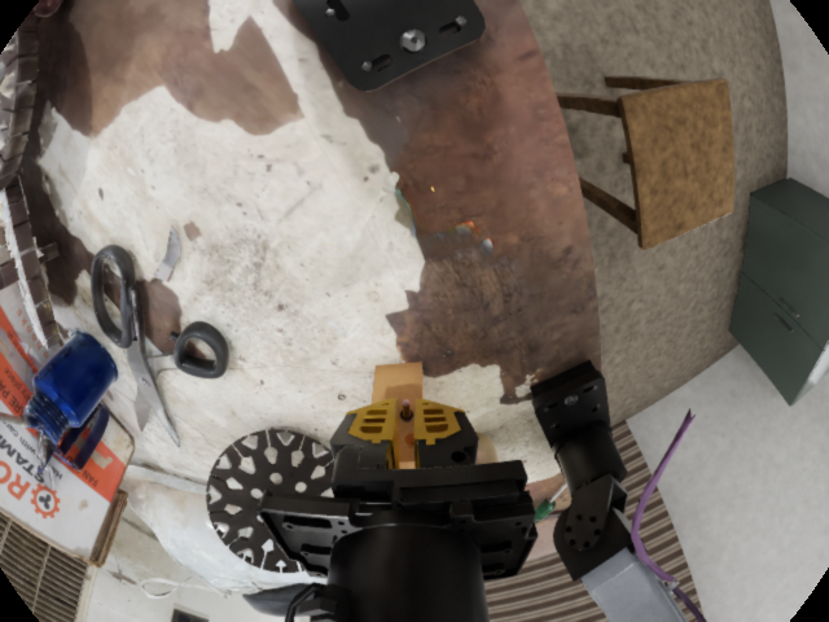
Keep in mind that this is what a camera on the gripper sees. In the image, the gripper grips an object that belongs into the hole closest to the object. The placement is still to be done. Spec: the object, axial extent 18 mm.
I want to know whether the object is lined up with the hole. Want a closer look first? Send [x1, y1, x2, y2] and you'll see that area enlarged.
[350, 370, 480, 500]
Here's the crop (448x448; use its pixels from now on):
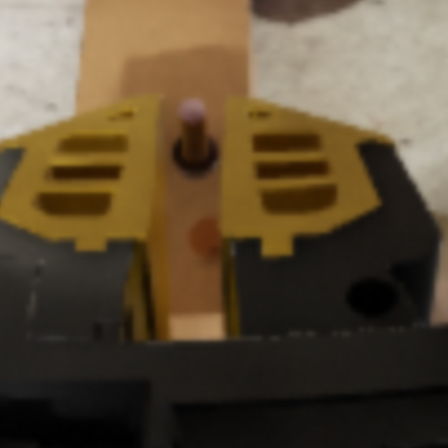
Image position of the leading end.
(195, 159)
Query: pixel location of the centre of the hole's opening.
(212, 237)
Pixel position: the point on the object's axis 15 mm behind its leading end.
(191, 120)
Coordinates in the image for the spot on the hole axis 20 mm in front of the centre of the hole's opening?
(200, 178)
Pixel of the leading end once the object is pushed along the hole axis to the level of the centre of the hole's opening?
(209, 226)
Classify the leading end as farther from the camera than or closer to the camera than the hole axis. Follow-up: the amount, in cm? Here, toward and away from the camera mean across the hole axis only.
farther, 0.27 cm
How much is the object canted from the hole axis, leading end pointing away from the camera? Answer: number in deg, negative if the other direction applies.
11
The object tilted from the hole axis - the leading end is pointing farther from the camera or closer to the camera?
farther
